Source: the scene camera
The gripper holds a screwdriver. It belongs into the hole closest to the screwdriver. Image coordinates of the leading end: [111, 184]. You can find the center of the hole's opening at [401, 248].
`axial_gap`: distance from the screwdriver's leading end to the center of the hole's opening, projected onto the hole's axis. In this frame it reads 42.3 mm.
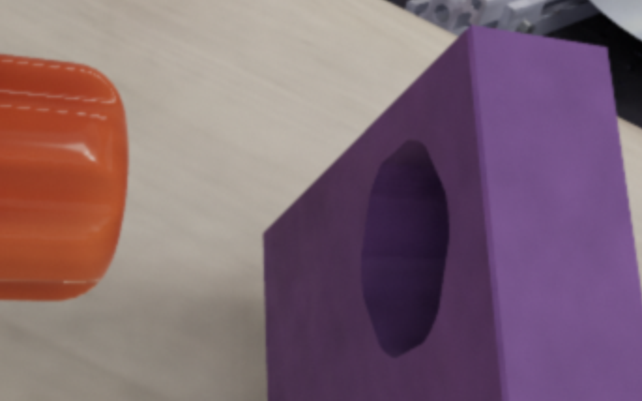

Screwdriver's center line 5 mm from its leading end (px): [69, 181]
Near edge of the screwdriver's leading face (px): [133, 183]
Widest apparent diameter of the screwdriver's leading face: 205 px
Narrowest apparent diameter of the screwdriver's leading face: 39 px
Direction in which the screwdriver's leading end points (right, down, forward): [0.84, 0.08, 0.54]
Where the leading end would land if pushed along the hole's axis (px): [420, 206]
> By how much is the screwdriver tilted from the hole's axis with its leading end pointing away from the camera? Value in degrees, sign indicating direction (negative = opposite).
0.6
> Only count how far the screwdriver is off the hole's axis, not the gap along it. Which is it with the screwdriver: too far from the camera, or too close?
Too close to the camera, 5.8 mm.
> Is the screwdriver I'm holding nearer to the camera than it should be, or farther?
It's nearer than it should be.
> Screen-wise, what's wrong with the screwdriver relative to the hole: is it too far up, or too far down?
It's too far up on the screen.
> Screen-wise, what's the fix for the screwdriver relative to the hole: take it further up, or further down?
Take it further down on the screen.
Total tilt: 0.6°
